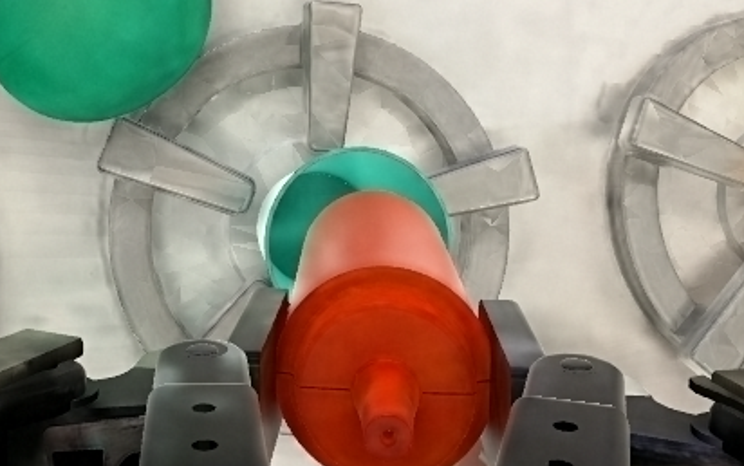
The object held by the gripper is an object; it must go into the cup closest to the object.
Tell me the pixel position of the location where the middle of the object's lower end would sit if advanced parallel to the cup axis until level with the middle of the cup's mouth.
(364, 257)
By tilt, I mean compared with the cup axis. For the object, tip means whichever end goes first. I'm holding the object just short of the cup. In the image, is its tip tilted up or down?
Up
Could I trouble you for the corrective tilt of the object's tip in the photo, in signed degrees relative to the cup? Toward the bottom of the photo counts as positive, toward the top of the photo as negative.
+7°
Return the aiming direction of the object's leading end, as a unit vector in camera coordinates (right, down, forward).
[0.07, -0.02, 1.00]
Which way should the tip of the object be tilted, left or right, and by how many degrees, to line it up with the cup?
Left, 12 degrees
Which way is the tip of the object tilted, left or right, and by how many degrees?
Right, 12 degrees
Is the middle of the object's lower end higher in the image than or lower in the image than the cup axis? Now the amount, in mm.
4 mm lower
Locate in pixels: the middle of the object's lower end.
(373, 260)
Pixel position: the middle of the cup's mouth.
(359, 243)
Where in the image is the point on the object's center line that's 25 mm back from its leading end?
(375, 285)
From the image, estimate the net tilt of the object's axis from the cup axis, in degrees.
14
